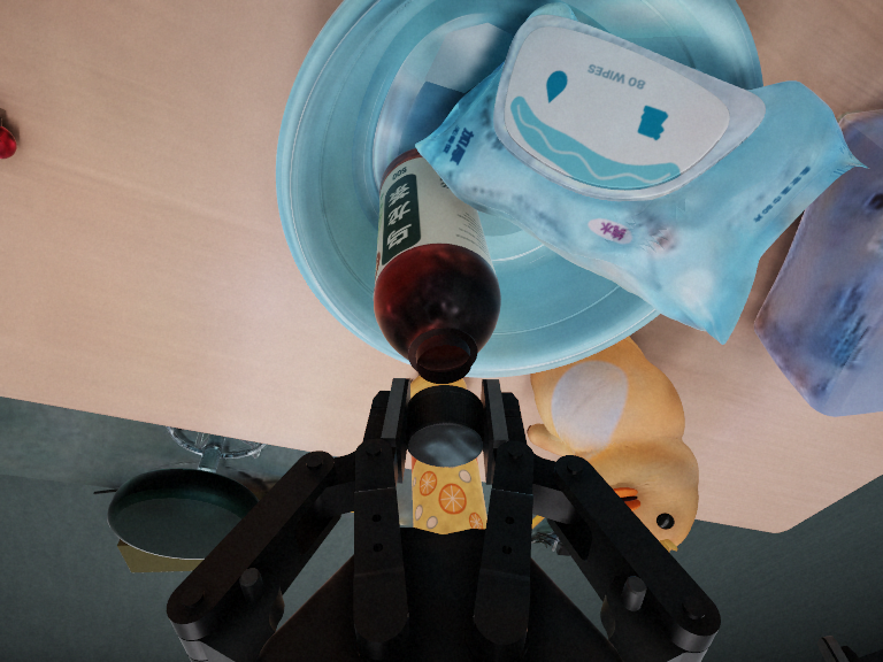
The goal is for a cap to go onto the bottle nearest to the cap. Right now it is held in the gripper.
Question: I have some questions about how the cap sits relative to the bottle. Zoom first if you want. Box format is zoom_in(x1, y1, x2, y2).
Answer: zoom_in(320, 290, 540, 510)
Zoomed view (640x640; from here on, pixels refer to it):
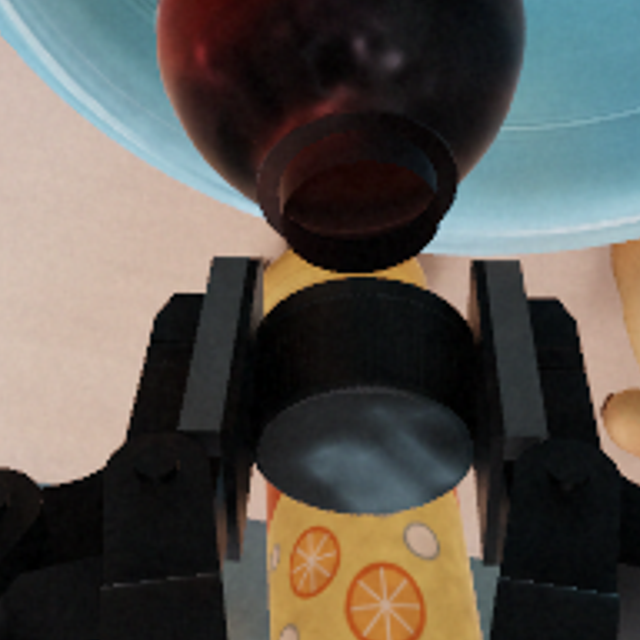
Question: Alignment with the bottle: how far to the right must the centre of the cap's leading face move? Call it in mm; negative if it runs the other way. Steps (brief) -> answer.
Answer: Leading end at (364, 349), bottle at (357, 189)
Gap along the axis ≈ 33.7 mm
Pushed straight on, it lands at (346, 182)
Its miss has a component of 10.7 px to the left
Scale that way ≈ 6.35 px/mm
Offset = 10.7 / 6.35 = 1.7 mm
Answer: 1.7
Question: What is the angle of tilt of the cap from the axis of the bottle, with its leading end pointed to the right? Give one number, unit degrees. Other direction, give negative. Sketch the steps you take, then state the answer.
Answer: Leading end at (364, 349)
10 mm back along its center line: (363, 408)
If it were straight, that would be at (371, 408)
The difference has a component of 7.1 px to the left
At about 7.46 px/mm, that's 7.1 / 7.46 = 1.0 mm
Its rear end leans asin(1.0 / 10) = 6° that way, so its leading end points to the right
Answer: 6
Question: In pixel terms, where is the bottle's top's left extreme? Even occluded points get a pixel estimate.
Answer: (256, 200)
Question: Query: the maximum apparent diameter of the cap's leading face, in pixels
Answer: 221
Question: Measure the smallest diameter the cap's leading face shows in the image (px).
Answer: 141
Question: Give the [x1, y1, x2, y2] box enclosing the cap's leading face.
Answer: [254, 275, 475, 416]
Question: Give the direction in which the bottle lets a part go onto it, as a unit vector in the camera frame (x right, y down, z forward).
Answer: [-0.08, -0.66, 0.75]
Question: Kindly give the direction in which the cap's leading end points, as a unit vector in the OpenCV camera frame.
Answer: [0.02, -0.67, 0.75]
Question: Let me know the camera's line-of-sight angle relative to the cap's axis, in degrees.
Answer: 51
